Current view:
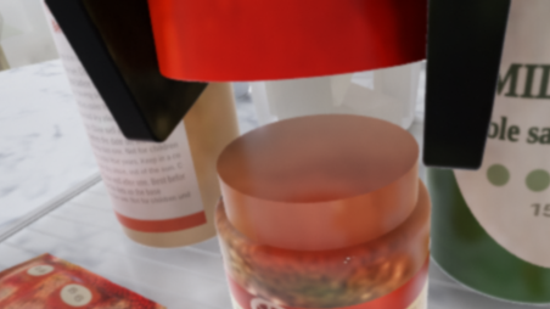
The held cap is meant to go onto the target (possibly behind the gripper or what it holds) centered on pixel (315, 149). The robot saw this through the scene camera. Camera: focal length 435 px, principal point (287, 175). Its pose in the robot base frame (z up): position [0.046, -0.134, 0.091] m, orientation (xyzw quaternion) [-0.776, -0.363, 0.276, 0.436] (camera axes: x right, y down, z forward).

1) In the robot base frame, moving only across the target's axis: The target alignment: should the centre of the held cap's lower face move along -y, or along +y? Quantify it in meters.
0.0055 m +y
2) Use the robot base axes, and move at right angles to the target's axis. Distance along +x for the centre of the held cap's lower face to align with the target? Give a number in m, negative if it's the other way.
-0.0061
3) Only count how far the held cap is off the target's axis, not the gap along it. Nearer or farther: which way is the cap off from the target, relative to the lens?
Nearer
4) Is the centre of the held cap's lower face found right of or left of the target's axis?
left
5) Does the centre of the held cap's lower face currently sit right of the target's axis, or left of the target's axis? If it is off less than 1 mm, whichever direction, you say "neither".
neither
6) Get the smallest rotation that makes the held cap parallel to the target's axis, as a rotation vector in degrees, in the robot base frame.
[5, 5, 0]
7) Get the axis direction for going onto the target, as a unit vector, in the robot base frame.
[0.00, 0.00, -1.00]
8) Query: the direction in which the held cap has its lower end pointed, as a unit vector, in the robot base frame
[0.08, -0.09, -0.99]
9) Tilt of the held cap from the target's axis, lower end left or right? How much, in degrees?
1.1 deg left
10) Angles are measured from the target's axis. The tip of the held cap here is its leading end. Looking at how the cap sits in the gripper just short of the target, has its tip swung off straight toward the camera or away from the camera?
Its tip has swung 6.7° toward the camera.
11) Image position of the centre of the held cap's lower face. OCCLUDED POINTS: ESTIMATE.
(302, 56)
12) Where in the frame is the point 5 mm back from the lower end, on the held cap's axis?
(299, 23)
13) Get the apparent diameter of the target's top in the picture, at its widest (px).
204
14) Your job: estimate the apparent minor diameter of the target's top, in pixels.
88
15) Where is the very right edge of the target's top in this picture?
(417, 140)
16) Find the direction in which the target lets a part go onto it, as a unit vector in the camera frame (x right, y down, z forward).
[0.11, 0.88, 0.47]
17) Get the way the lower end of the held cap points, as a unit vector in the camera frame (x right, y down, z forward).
[0.09, 0.93, 0.36]
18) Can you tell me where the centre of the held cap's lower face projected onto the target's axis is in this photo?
(305, 45)
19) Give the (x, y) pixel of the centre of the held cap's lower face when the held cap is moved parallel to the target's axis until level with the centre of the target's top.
(313, 169)
